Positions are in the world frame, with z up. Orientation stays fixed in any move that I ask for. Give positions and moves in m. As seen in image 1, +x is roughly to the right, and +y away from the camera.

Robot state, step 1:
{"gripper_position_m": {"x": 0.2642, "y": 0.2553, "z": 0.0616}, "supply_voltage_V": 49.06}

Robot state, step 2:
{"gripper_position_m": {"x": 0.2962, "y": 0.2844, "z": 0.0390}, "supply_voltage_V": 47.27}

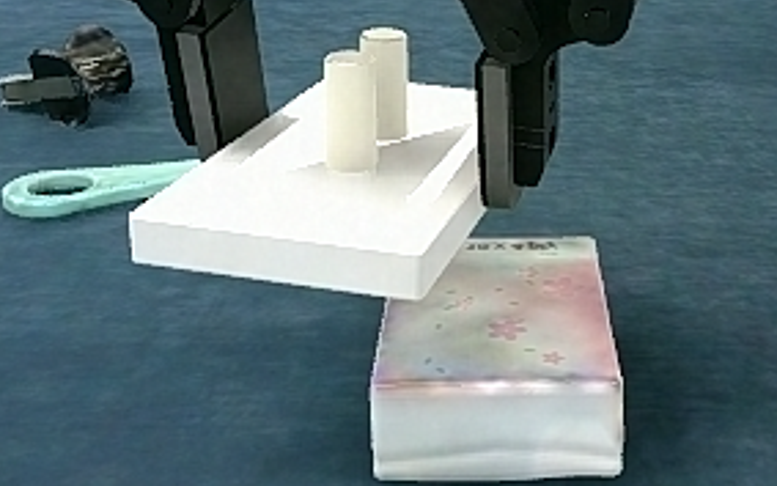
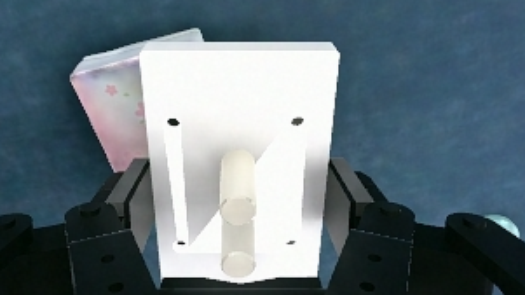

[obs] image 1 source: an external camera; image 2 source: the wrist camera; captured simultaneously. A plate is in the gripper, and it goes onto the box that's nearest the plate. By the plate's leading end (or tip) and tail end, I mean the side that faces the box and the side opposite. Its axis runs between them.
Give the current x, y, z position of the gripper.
{"x": 0.2962, "y": 0.2844, "z": 0.0390}
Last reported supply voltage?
47.27 V
